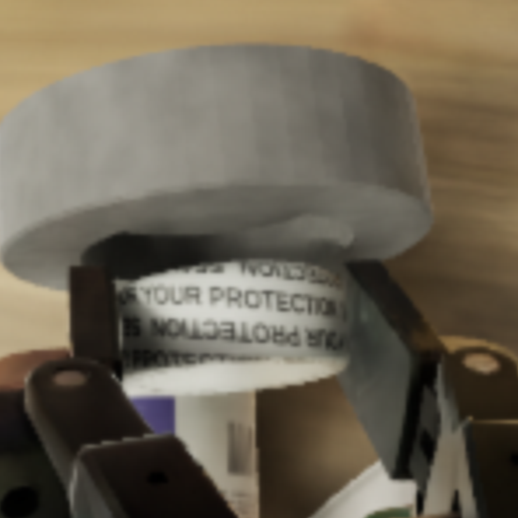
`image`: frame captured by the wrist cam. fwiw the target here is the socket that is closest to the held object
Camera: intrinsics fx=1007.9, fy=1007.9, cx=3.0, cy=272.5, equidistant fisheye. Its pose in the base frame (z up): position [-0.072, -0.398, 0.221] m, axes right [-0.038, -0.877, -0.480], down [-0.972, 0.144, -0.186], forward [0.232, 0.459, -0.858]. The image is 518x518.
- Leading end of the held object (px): (225, 288)
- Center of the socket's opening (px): (217, 252)
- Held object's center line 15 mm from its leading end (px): (232, 376)
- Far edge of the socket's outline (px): (220, 281)
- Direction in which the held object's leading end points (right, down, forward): [-0.03, -0.97, 0.25]
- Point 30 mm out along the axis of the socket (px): (231, 433)
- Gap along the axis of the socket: 5.4 mm
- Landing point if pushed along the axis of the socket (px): (222, 257)

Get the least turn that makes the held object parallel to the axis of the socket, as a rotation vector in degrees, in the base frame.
[0, -1, 0]

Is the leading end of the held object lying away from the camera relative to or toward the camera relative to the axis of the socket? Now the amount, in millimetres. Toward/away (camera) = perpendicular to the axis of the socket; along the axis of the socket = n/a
Unclear from this view: probably between 5.0 mm toward and 6.0 mm away. A closer look or another angle would help.

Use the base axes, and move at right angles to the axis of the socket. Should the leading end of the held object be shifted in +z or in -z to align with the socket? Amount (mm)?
+z, 4.6 mm

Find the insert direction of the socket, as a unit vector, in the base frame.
[1.00, 0.00, 0.00]

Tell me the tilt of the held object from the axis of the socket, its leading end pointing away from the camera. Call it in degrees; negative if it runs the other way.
1

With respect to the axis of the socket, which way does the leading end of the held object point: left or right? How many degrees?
0°

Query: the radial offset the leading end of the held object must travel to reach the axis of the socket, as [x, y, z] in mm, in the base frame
[0.0, -0.4, 4.6]
